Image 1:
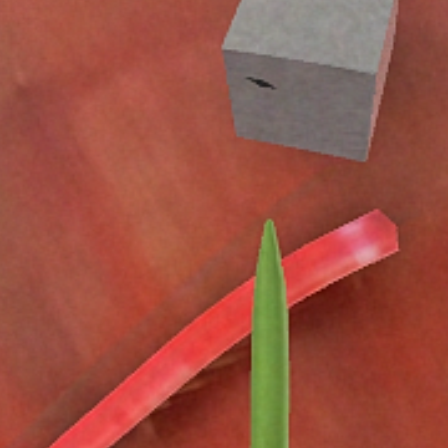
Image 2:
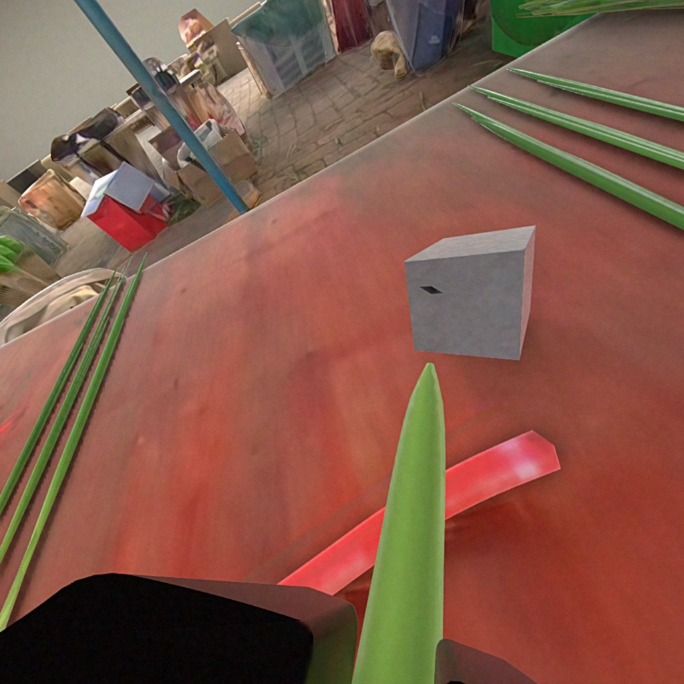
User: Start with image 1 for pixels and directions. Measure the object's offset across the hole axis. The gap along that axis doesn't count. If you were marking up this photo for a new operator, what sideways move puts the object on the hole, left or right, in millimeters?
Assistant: Left, 9.5 mm

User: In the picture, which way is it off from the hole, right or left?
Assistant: right

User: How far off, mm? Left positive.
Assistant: -9.5 mm

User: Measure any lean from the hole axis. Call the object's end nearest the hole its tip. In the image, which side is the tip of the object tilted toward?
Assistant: Left

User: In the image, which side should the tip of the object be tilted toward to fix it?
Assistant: Right

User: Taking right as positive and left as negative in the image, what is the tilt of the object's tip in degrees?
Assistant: -15.3°

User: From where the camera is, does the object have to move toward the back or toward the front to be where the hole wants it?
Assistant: front

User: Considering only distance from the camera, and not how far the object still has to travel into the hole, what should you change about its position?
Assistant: Move it closer to the camera

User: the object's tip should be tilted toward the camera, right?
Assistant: yes
